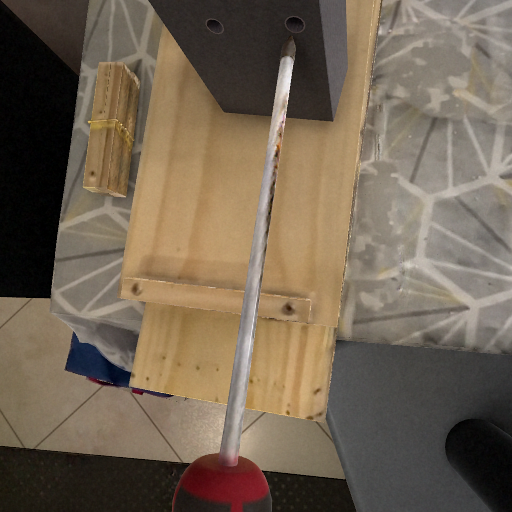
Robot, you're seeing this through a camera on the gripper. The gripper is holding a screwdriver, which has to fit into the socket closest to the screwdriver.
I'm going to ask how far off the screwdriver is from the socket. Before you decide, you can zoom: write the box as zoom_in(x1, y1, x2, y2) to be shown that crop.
zoom_in(230, 0, 370, 140)
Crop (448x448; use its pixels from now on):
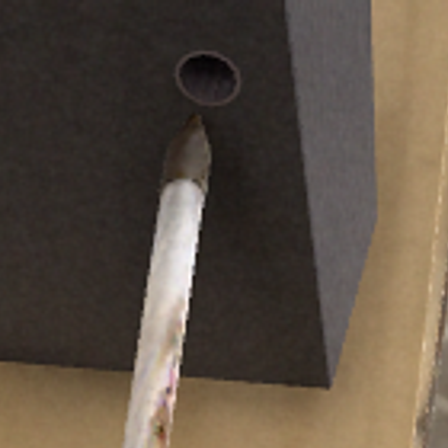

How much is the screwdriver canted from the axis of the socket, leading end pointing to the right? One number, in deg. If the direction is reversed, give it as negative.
-7

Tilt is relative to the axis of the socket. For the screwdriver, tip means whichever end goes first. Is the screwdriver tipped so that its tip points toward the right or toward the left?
Its tip points toward the left.

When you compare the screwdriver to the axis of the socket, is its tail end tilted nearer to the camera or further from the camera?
Nearer

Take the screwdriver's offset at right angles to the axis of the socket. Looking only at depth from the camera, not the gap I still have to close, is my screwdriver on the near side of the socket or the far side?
It's on the far side.

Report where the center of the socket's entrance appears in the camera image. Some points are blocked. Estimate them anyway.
(207, 78)

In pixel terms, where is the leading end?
(193, 119)

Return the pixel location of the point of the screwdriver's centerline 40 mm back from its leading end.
(163, 386)

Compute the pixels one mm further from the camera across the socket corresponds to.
7.0

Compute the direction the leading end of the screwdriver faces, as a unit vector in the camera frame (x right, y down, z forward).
[0.12, -0.95, 0.30]

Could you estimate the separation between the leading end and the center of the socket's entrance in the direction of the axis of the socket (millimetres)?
2.4 mm

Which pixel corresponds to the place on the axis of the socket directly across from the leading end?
(202, 97)

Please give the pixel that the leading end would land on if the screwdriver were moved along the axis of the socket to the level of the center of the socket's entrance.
(198, 101)

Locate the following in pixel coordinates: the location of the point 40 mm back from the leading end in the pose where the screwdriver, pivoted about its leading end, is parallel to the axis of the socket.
(105, 426)

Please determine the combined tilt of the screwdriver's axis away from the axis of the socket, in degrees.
16°
